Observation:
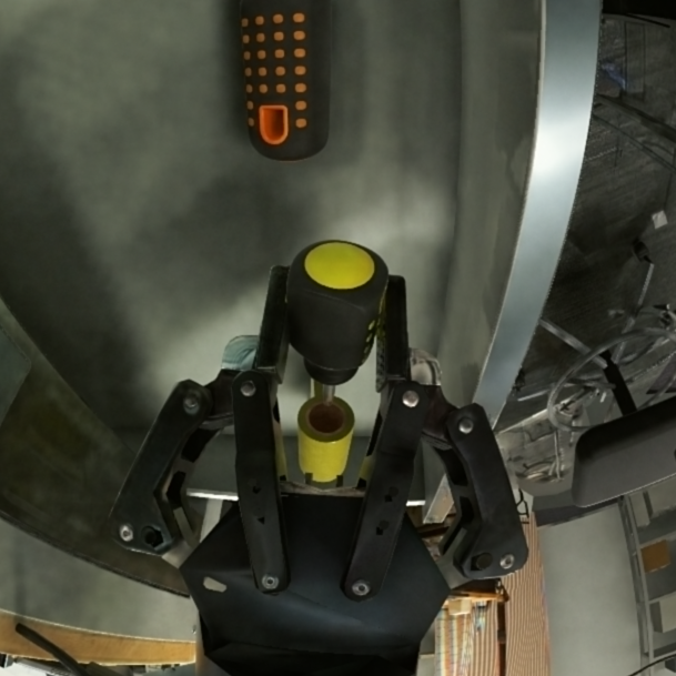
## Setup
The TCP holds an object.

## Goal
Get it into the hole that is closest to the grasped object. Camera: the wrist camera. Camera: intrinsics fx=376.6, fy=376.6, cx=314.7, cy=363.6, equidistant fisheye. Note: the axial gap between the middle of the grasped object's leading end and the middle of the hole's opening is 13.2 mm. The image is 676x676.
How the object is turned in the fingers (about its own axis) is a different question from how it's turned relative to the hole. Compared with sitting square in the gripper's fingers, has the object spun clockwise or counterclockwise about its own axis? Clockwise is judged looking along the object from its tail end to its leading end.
clockwise
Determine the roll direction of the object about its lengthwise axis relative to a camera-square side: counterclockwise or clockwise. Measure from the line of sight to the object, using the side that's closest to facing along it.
clockwise
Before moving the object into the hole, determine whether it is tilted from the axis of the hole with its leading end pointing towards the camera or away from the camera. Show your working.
Leading end at (327, 405)
50 mm back along its center line: (332, 352)
If it were straight, that would be at (332, 338)
The difference has a component of 12.4 px towards the camera
At about 1.73 px/mm, that's 12.4 / 1.73 = 7.2 mm
Its tail end leans asin(7.2 / 50) = 8° that way, so its leading end points away from the camera
Answer: away
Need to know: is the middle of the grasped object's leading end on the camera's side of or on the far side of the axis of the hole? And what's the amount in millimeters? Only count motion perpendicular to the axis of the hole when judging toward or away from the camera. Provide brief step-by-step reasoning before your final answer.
Leading end at (327, 405), hole at (326, 417)
Gap along the axis ≈ 13.2 mm
Pushed straight in, it lands at (326, 418)
Its miss has a component of 0.7 px towards the camera
Scale that way ≈ 1.51 px/mm
Offset = 0.7 / 1.51 = 0.5 mm
Answer: 0.5 mm to the camera's side
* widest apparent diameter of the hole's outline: 35 px
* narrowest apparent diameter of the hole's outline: 30 px
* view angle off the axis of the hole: 32°
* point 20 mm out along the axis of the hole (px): (328, 397)
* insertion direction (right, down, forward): [-0.02, 0.65, 0.76]
